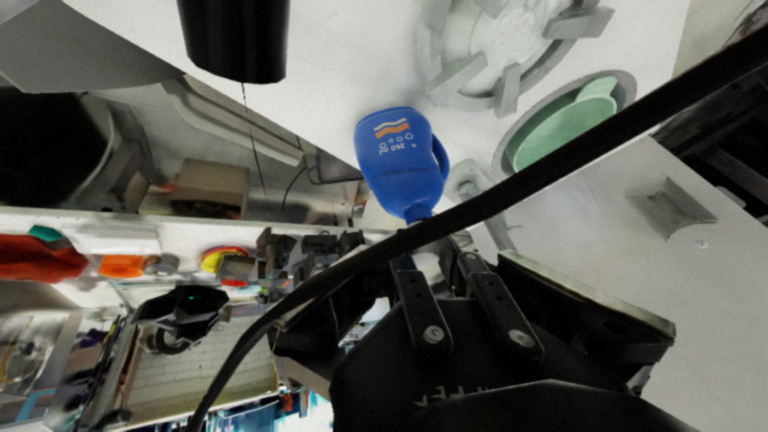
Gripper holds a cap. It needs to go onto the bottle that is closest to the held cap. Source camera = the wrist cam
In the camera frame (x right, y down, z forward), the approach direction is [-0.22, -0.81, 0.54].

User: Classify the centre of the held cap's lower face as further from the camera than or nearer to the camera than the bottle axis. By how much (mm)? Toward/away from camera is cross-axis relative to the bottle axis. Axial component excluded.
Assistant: 2.1 mm further
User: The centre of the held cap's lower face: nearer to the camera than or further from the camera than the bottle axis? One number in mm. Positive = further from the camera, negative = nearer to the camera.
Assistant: 2.1
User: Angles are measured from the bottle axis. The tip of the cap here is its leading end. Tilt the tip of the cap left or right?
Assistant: Left
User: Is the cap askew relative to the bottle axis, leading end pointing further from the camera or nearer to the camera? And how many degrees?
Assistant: 11.4° further
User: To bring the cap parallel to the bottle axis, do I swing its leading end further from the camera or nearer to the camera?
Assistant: nearer
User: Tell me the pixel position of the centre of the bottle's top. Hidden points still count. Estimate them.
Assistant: (420, 224)
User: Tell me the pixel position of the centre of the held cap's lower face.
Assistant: (422, 231)
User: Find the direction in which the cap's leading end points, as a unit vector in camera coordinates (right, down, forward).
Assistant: [0.03, -0.75, 0.66]
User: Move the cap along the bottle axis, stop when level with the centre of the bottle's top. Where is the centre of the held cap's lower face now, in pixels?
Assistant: (420, 226)
